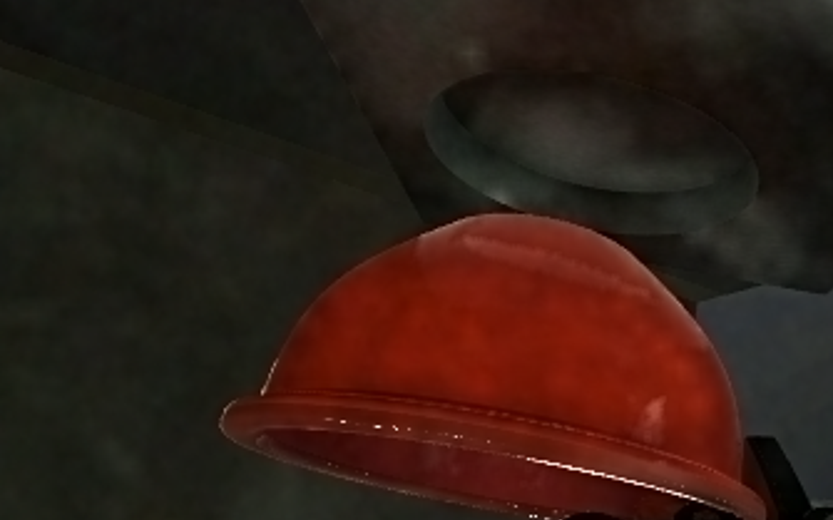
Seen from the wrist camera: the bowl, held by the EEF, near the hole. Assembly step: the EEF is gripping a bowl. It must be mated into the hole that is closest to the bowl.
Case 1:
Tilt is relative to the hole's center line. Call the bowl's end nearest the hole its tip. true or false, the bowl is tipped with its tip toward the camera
false

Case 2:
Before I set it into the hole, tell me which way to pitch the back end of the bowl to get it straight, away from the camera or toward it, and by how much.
Away from the camera by 6°
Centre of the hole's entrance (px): (589,169)
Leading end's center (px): (543,262)
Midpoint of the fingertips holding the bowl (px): (722,474)
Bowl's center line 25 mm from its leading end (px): (523,364)
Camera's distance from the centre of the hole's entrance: 17.9 cm
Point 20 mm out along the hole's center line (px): (574,246)
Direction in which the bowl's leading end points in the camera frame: [0.16, -0.93, 0.33]
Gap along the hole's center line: 25.2 mm
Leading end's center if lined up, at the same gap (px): (570,267)
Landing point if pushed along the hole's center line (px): (563,165)
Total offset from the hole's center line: 6.4 mm
